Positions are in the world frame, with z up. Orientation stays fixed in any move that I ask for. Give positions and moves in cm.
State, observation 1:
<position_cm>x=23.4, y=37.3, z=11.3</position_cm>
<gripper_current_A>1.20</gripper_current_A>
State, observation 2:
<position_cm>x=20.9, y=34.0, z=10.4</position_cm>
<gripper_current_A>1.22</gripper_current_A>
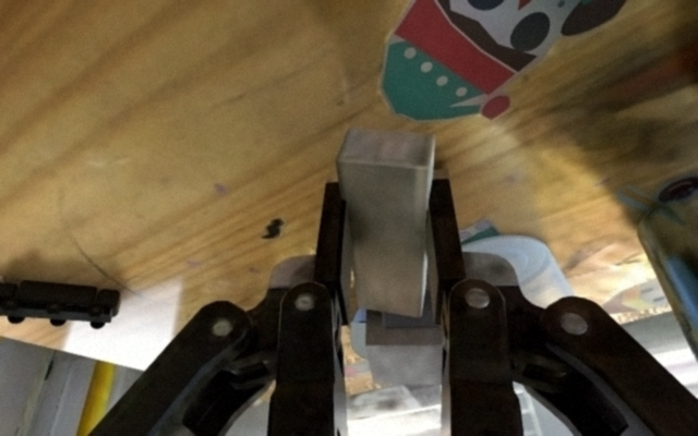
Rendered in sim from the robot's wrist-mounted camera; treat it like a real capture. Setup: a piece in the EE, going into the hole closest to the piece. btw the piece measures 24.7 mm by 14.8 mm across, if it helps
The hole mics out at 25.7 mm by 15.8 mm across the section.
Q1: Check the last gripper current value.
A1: 1.22 A
